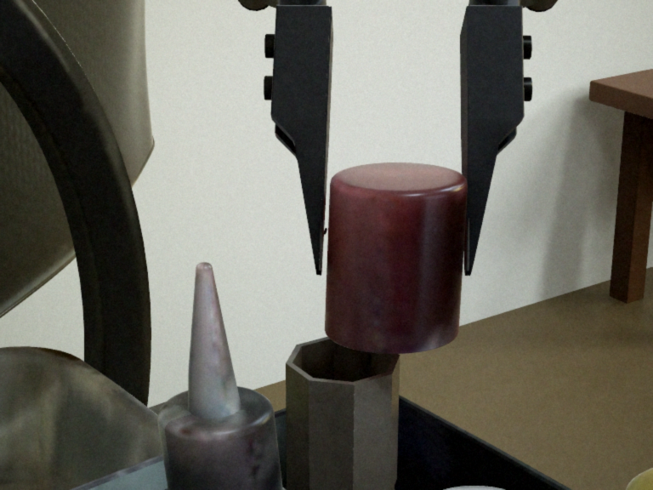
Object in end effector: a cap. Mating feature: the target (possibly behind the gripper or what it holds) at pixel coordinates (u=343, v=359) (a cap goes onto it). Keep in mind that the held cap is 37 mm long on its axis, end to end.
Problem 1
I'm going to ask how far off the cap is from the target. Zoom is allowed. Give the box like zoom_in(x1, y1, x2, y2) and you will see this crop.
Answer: zoom_in(220, 80, 590, 450)
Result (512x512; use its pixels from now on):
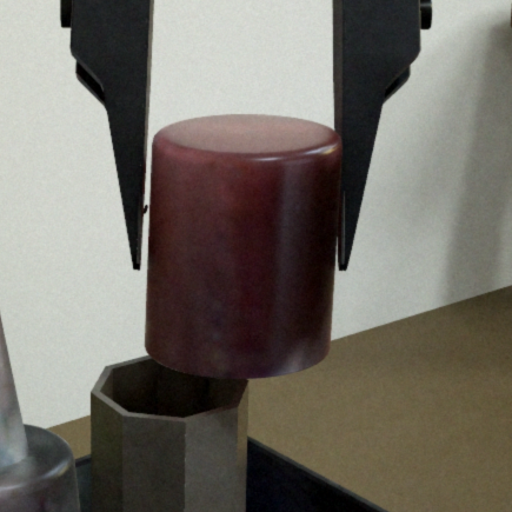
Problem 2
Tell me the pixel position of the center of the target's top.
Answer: (170,386)
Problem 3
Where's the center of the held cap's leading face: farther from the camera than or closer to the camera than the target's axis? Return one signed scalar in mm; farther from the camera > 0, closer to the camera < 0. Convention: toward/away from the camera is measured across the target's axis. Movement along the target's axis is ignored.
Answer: 3
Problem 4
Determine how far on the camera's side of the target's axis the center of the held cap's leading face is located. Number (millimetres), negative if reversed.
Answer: -3
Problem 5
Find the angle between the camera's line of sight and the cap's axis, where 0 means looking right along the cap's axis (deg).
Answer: 71 deg
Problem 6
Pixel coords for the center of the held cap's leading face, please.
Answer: (237,347)
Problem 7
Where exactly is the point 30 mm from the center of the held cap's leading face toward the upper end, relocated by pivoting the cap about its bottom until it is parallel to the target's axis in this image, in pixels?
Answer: (241,177)
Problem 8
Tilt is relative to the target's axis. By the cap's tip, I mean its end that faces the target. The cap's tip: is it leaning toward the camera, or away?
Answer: toward
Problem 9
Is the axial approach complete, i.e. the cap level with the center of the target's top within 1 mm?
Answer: No
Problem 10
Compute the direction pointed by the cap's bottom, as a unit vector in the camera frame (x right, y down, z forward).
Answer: [-0.01, 0.96, 0.27]
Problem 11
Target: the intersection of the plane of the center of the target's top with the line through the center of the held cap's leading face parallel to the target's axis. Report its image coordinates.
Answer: (236,380)
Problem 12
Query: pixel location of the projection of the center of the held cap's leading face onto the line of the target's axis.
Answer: (170,353)
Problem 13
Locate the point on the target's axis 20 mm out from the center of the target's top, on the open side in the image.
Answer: (171,275)
